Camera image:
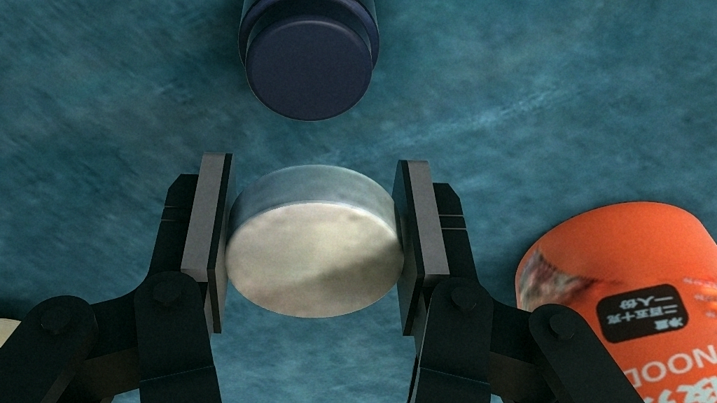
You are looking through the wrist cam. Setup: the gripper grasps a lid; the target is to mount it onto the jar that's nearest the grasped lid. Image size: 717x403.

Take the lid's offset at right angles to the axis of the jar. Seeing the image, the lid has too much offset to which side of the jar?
The right
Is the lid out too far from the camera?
Yes
